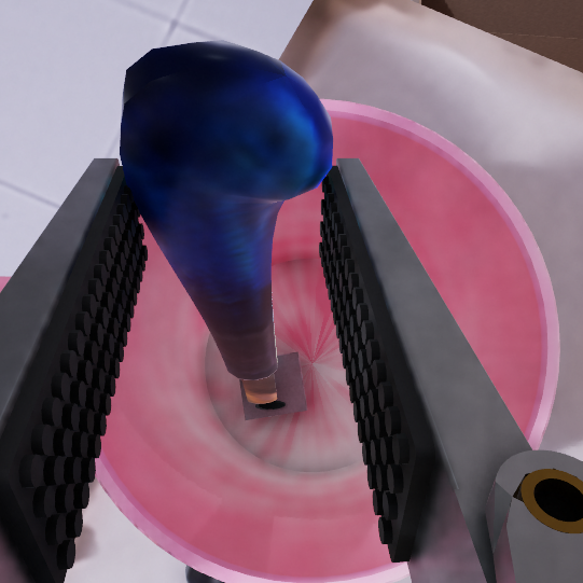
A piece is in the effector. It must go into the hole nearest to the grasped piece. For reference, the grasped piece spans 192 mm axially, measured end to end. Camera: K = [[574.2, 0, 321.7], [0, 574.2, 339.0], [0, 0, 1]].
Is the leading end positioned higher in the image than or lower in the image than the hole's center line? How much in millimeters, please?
2 mm higher

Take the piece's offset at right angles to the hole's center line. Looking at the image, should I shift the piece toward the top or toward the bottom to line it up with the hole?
Shift it toward the bottom of the image.

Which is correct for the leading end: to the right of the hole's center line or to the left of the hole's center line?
left

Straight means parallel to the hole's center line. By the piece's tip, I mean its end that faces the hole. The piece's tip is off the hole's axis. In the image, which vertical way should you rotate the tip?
Up

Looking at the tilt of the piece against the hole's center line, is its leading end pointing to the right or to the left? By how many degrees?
1° left

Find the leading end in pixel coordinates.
(263, 401)

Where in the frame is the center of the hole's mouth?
(270, 405)

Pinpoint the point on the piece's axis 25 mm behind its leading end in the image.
(259, 386)

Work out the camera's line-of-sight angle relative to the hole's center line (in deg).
4

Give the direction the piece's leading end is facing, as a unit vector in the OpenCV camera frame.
[-0.04, 0.36, 0.93]

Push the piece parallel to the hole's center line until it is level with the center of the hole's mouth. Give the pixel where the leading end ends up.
(265, 401)

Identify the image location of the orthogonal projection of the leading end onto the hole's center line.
(268, 405)
